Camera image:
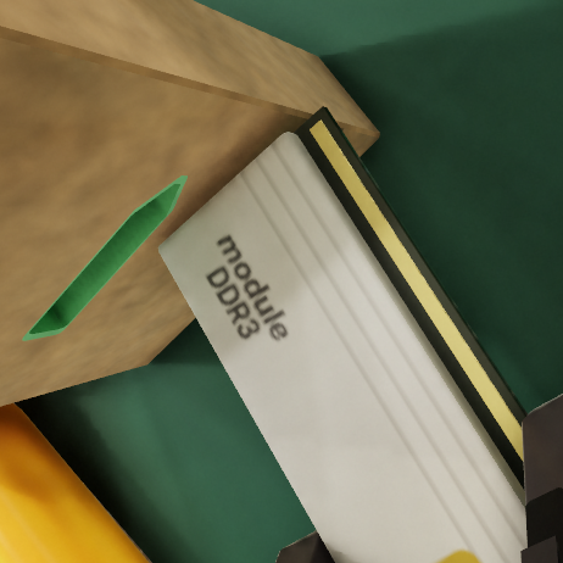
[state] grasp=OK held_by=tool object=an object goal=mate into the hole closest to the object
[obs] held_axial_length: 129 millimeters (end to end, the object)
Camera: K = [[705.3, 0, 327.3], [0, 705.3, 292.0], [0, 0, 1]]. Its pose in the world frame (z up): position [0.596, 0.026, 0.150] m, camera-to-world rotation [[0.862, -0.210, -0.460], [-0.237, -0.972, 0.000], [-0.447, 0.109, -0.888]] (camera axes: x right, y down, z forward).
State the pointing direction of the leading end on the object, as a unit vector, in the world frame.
[-0.36, 0.93, -0.03]
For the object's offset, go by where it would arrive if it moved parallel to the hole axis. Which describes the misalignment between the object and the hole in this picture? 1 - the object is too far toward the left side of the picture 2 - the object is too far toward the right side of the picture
2
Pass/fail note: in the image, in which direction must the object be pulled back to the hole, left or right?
Left
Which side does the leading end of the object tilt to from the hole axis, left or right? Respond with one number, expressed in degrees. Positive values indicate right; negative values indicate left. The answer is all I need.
+5
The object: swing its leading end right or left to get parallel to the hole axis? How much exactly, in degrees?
left, 5°
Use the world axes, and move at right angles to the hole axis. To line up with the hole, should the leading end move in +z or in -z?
+z
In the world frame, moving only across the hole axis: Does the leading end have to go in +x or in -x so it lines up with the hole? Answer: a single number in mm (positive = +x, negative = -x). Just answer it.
-17.6
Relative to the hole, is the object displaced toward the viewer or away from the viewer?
Toward the viewer
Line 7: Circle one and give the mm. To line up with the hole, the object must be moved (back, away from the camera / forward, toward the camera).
Back, away from the camera, 3.5 mm
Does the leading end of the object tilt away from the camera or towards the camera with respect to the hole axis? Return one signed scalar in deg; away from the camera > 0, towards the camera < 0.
-1
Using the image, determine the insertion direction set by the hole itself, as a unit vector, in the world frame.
[-0.43, 0.90, 0.00]
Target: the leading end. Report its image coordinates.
[240, 181]
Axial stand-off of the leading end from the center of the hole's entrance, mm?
2.4 mm
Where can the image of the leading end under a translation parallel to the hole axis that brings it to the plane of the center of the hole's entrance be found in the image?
[230, 167]
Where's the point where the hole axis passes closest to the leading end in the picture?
[116, 276]
